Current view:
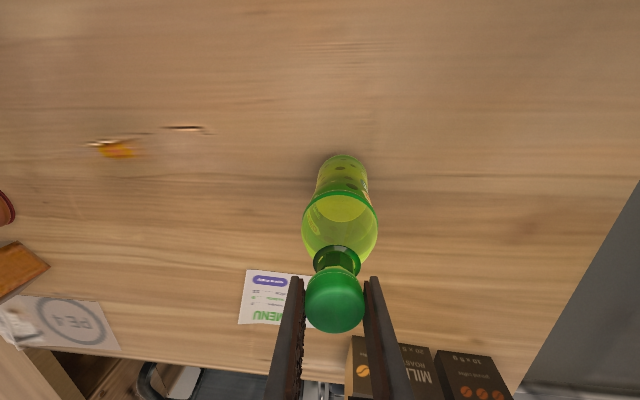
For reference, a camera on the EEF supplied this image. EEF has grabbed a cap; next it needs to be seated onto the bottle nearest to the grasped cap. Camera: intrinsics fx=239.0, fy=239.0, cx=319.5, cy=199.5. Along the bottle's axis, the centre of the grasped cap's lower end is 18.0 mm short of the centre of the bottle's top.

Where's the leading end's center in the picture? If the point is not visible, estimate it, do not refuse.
(333, 290)

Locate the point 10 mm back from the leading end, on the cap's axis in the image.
(334, 304)

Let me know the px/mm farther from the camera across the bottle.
1.2

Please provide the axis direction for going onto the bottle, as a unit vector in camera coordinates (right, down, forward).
[0.11, -0.41, 0.91]

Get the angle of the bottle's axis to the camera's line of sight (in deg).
42.7

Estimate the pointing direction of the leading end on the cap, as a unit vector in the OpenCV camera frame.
[0.02, -0.33, 0.94]

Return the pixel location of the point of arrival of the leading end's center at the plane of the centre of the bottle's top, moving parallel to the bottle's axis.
(335, 268)

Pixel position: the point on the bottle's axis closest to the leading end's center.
(334, 302)

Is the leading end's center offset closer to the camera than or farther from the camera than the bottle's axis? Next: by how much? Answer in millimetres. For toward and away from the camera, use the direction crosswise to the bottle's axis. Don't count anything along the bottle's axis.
8.6 mm closer

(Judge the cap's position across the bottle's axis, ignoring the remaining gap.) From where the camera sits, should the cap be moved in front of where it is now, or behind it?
behind

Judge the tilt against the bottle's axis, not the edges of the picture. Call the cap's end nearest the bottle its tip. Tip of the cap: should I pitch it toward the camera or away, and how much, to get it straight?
Toward, 5.1°
